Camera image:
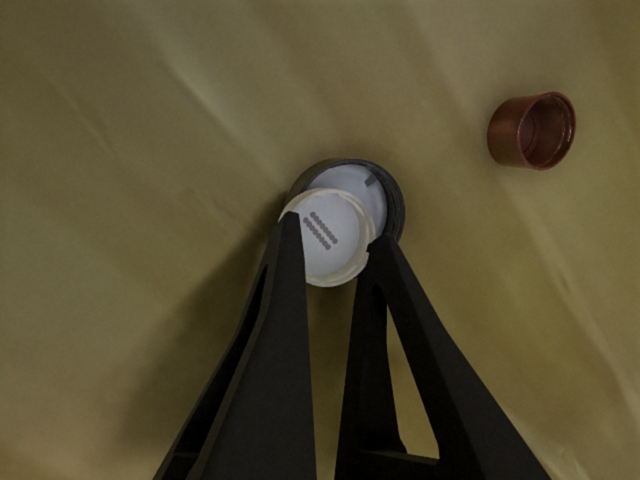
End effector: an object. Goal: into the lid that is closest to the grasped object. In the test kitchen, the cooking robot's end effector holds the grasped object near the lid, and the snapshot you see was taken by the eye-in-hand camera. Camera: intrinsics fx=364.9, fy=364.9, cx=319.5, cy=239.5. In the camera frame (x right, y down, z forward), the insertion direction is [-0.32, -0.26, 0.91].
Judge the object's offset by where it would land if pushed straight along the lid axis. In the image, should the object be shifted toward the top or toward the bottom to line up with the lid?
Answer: Toward the top
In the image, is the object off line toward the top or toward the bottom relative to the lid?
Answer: Toward the bottom
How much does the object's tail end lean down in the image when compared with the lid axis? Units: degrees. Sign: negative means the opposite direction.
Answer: -5
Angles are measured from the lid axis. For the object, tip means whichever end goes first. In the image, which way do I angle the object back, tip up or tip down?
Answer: Tip up
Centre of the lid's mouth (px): x=351, y=221
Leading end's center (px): x=319, y=233
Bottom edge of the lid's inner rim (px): x=350, y=276
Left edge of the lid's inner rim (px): x=294, y=226
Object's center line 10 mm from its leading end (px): x=330, y=238
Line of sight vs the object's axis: 21°
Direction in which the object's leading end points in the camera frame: [-0.32, -0.18, 0.93]
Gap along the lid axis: 3.6 mm
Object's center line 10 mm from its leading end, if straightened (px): x=330, y=241
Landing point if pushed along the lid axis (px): x=316, y=231
